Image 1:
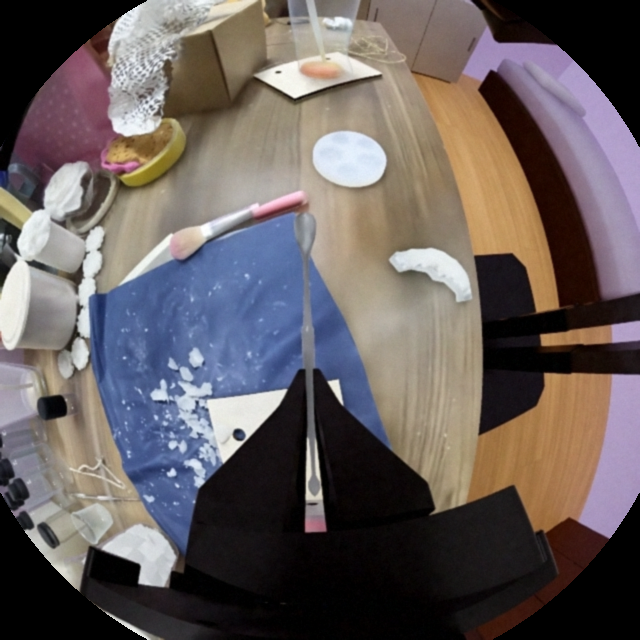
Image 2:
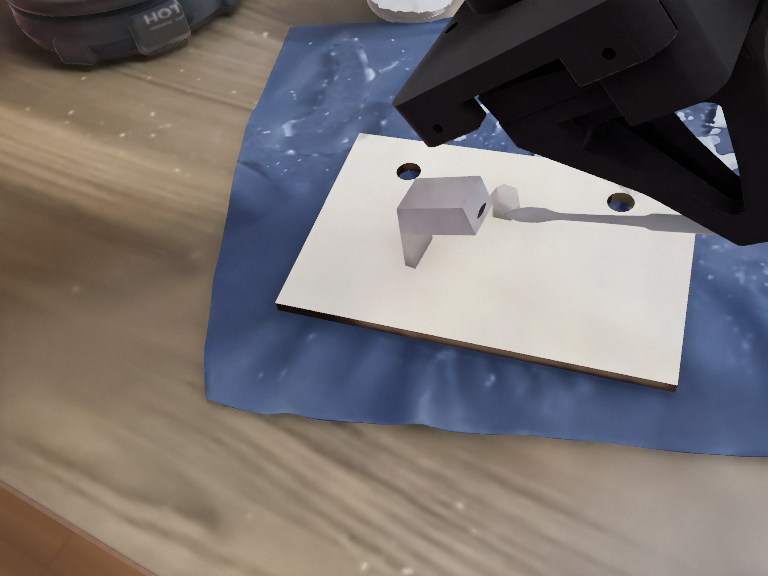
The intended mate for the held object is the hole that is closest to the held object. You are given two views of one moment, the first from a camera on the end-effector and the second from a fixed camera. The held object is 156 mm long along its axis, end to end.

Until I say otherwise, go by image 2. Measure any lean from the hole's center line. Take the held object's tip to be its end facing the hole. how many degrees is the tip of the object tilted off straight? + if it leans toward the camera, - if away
+2°
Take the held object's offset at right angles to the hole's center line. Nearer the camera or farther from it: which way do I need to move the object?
Farther from it.
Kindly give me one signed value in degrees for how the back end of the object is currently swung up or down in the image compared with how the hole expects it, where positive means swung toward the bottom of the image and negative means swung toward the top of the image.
+4°
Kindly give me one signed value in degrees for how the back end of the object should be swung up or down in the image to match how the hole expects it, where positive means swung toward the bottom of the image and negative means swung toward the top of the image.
-4°
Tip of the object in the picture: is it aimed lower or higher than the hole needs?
higher
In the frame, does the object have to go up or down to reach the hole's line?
It has to go up in the frame.
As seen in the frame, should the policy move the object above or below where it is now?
Above
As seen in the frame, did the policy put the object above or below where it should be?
Below
